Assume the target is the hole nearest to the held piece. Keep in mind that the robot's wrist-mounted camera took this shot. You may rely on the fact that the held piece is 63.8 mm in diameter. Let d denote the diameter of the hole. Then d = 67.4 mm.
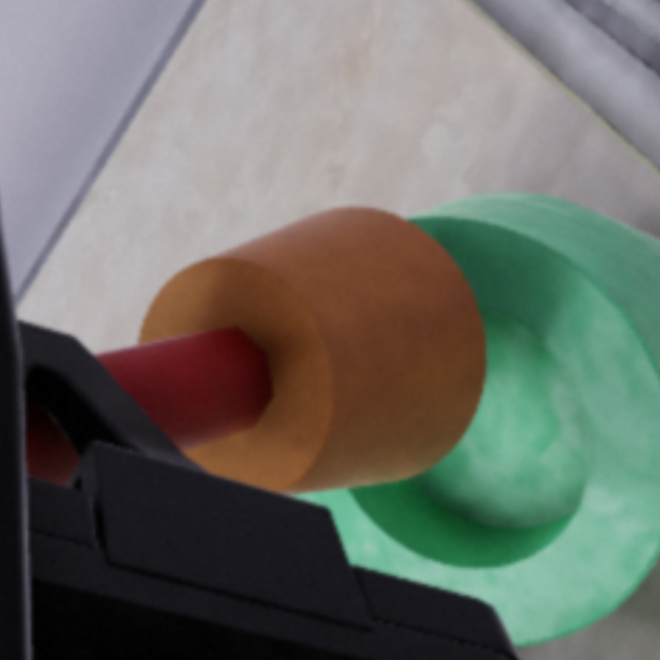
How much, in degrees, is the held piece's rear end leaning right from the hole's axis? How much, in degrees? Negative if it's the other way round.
-5
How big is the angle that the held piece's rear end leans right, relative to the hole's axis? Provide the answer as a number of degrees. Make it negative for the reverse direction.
-5
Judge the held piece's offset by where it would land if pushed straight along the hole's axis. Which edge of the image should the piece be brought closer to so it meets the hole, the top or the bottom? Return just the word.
bottom
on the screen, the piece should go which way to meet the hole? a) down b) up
a
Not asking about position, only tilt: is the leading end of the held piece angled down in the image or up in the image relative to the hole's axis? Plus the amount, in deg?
Down, 5 degrees
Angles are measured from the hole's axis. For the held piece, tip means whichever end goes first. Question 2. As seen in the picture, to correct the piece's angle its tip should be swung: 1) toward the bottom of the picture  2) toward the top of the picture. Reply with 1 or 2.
2
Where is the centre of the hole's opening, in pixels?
(450, 433)
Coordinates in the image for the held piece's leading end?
(357, 344)
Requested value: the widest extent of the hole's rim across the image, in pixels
287 px
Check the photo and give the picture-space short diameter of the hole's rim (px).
245 px
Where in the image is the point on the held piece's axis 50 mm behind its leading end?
(234, 377)
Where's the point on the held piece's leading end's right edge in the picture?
(487, 366)
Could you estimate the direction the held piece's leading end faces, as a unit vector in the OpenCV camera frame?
[0.59, -0.02, 0.80]
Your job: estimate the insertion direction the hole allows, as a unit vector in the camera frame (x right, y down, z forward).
[0.53, -0.10, 0.84]
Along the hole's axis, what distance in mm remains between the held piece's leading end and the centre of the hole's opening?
25 mm
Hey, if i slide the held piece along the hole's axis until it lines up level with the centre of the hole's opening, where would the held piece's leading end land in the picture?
(399, 321)
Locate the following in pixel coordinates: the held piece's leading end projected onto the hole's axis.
(412, 464)
